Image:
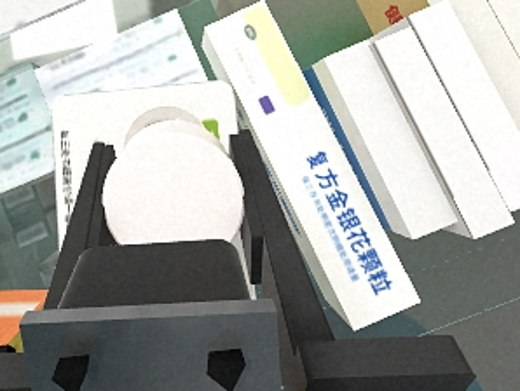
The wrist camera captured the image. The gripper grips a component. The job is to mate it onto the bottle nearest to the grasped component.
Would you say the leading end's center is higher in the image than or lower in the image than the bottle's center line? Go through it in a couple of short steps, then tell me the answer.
Leading end at [174, 177], bottle at [163, 149]
Gap along the axis ≈ 20.7 mm
Pushed straight on, it lands at [175, 173]
Its miss has a component of 24.8 px down in the image
Scale that way ≈ 2.53 px/mm
Offset = 24.8 / 2.53 = 9.8 mm
Answer: lower

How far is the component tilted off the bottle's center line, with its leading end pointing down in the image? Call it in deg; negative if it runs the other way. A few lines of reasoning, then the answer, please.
Leading end at [174, 177]
20 mm back along its center line: [173, 196]
If it were straight, that would be at [172, 182]
The difference has a component of 13.3 px down in the image
At about 3.42 px/mm, that's 13.3 / 3.42 = 3.9 mm
Its tail end leans asin(3.9 / 20) = 11° that way, so its leading end points up in the image
Answer: -11
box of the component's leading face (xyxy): [117, 120, 233, 234]
